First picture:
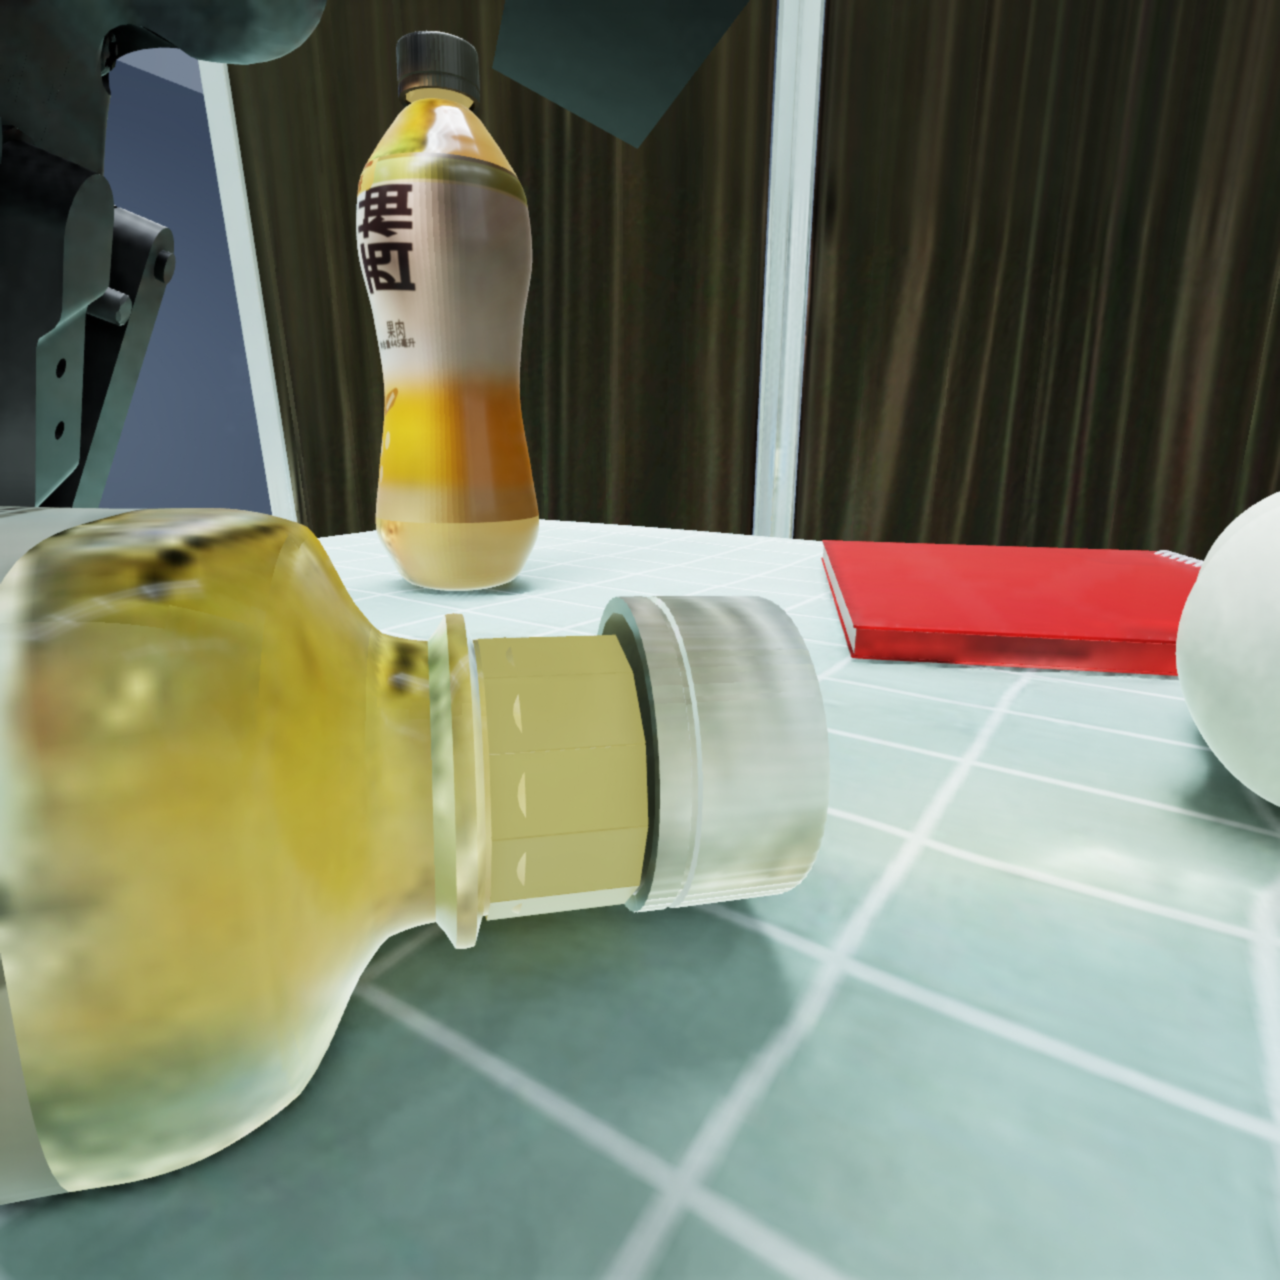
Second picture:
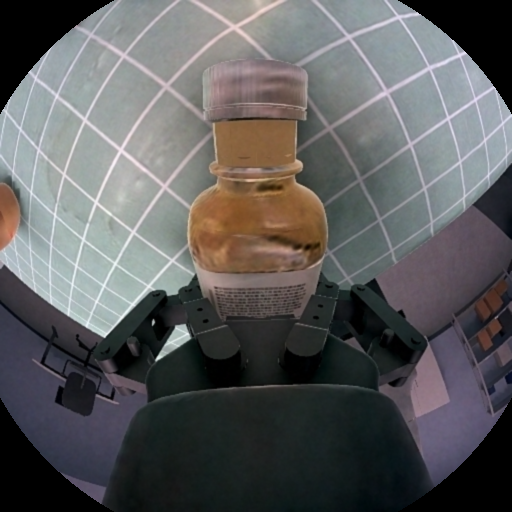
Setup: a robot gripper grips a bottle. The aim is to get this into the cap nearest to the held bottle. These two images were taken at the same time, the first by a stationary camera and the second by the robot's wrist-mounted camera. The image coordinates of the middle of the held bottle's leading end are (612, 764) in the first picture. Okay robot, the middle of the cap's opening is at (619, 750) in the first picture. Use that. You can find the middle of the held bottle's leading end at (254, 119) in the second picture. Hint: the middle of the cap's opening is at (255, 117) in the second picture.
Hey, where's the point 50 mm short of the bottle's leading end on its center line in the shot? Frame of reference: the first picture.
(199, 793)

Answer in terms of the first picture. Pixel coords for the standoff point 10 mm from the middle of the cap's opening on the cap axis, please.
(544, 755)

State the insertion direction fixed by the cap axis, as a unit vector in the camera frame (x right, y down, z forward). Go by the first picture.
[0.97, -0.03, 0.24]

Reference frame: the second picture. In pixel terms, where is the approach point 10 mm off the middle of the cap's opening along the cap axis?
(255, 140)

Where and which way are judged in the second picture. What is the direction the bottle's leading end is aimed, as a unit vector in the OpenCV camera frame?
[-0.02, -0.78, -0.62]

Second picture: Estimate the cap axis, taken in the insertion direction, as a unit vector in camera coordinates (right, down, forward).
[0.00, -0.78, -0.63]

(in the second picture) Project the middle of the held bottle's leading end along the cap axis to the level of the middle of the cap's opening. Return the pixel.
(254, 117)

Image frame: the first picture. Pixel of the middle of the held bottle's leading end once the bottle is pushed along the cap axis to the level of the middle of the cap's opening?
(618, 763)

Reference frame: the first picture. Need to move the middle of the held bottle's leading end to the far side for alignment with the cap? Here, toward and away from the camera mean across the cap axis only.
no

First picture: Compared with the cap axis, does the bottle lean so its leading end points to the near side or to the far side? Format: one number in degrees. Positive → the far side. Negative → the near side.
1
